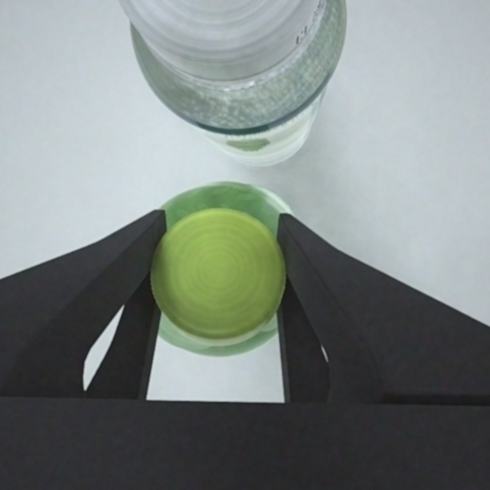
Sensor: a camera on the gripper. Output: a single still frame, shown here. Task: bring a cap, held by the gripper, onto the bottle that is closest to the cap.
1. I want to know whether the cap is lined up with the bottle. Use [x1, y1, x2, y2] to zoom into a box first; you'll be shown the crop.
[90, 170, 380, 460]
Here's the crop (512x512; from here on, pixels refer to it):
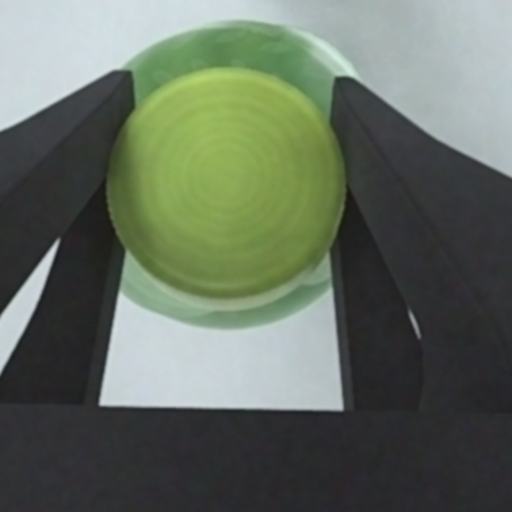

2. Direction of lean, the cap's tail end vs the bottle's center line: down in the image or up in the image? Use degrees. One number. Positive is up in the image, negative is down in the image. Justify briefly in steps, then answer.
Leading end at (229, 197)
10 mm back along its center line: (226, 178)
If it were straight, that would be at (218, 212)
The difference has a component of 32.7 px up in the image
At about 7.95 px/mm, that's 32.7 / 7.95 = 4.1 mm
Its tail end leans asin(4.1 / 10) = 24° that way, so its leading end points down in the image
Answer: +24

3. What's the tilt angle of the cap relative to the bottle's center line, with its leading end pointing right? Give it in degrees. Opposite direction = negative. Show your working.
Leading end at (229, 197)
10 mm back along its center line: (226, 178)
If it were straight, that would be at (218, 212)
The difference has a component of 7.2 px right
At about 8.04 px/mm, that's 7.2 / 8.04 = 0.9 mm
Its tail end leans asin(0.9 / 10) = 5° that way, so its leading end points left
Answer: -5

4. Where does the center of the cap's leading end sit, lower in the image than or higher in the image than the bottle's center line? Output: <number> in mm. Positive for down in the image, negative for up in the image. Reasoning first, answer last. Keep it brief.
Leading end at (229, 197), bottle at (177, 233)
Gap along the axis ≈ 7.7 mm
Pushed straight on, it lands at (236, 187)
Its miss has a component of 47.2 px up in the image
Scale that way ≈ 6.74 px/mm
Offset = 47.2 / 6.74 = 7.0 mm
Answer: -7.0
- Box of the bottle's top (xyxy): [91, 146, 264, 317]
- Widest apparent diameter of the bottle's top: 175 px
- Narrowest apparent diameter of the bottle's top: 168 px
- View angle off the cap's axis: 13°
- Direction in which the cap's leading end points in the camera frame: [-0.02, 0.30, 0.95]
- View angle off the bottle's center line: 17°
